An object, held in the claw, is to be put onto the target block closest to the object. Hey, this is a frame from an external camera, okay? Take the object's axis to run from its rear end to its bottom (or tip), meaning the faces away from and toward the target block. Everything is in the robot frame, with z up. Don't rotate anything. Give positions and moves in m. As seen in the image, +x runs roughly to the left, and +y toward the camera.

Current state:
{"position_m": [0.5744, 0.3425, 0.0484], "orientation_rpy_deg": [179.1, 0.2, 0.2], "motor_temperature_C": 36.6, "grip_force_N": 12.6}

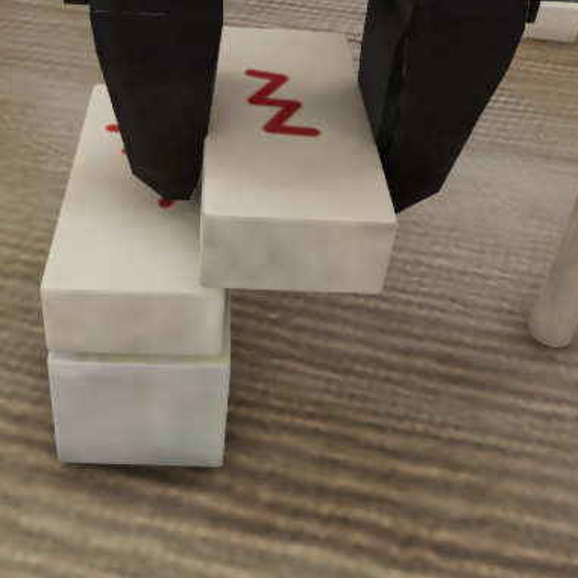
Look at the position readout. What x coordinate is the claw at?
0.5744 m
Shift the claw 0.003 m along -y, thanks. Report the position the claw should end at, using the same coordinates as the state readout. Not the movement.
[0.5744, 0.3395, 0.0484]
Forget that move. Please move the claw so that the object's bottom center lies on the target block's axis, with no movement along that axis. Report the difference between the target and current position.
[0.0244, -0.0003, 0.0000]
